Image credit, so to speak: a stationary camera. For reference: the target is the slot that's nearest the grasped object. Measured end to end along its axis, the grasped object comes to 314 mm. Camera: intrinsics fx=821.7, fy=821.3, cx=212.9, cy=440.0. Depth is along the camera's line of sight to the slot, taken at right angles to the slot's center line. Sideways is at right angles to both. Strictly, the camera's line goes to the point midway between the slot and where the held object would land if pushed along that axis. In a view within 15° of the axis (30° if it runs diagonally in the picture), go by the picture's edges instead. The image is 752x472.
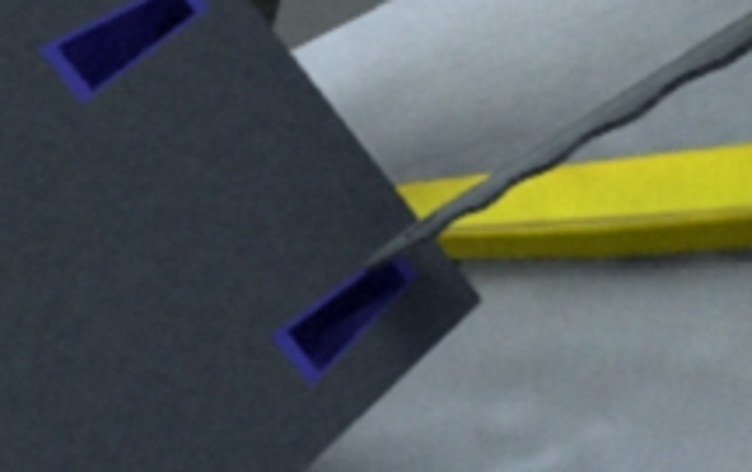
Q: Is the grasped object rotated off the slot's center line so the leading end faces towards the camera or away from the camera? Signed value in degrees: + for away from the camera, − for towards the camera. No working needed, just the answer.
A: -12

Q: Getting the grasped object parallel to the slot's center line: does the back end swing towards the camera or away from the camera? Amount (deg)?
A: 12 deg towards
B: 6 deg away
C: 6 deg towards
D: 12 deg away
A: A

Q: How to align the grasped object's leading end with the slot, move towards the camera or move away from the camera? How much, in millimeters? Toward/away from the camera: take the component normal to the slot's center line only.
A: Towards, 5 mm

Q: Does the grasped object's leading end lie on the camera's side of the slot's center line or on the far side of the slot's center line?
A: Far side
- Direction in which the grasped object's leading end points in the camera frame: [-0.48, 0.21, 0.85]
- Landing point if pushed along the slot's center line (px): (371, 260)
